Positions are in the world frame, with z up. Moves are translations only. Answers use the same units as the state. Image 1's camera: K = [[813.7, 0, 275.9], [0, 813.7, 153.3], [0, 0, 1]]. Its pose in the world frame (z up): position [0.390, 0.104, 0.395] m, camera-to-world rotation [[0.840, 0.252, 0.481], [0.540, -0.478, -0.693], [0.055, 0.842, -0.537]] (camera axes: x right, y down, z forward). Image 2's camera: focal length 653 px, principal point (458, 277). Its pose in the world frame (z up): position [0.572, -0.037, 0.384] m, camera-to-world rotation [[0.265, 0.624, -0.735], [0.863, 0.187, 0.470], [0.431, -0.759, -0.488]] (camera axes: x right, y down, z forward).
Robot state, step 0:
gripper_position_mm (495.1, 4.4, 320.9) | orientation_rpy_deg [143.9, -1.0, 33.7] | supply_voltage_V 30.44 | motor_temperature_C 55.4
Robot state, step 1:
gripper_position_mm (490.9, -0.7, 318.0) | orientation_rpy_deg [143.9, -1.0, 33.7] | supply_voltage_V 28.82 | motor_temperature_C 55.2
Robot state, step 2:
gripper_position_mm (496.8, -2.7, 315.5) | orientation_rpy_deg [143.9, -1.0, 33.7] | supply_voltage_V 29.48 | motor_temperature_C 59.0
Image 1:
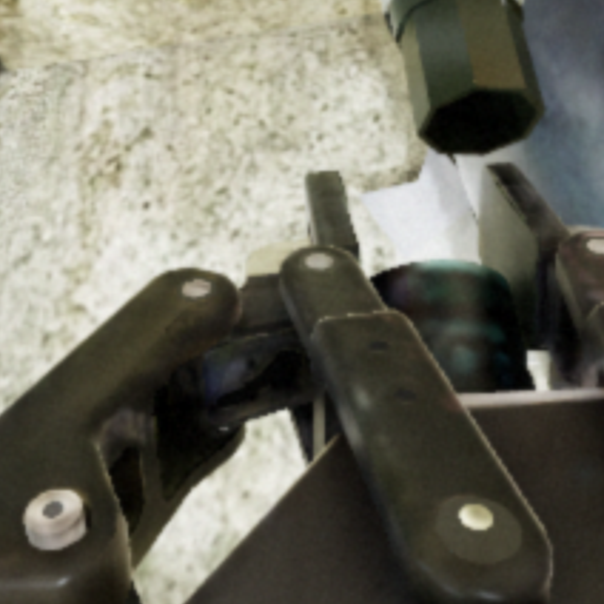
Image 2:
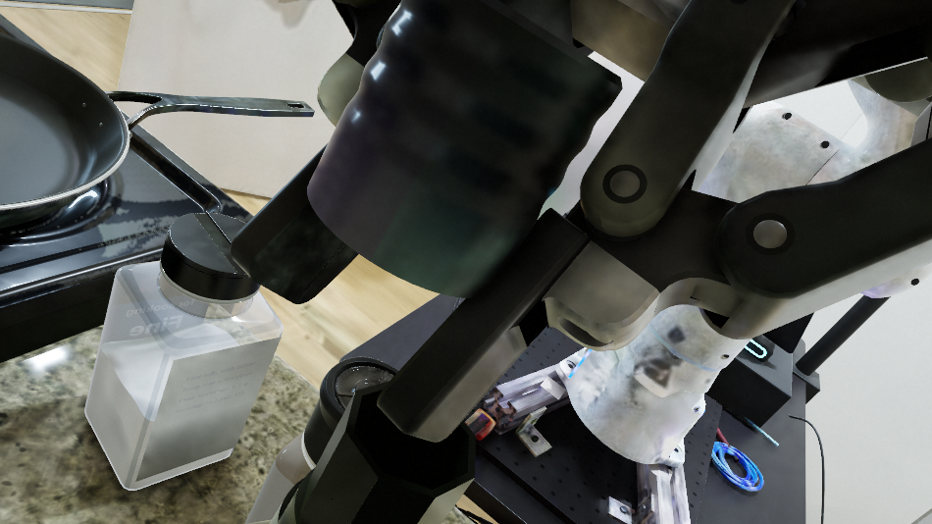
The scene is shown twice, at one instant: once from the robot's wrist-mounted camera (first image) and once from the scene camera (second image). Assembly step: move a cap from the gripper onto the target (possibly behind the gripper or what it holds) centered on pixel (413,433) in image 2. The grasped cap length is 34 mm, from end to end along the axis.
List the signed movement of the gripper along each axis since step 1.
(5.9, -2.0, -2.5)
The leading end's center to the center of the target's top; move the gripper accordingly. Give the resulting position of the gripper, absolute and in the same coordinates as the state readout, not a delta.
(504.8, 12.3, 280.8)
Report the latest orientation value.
[143.9, -1.0, 33.7]
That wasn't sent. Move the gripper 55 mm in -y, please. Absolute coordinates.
(496.8, -57.7, 315.5)
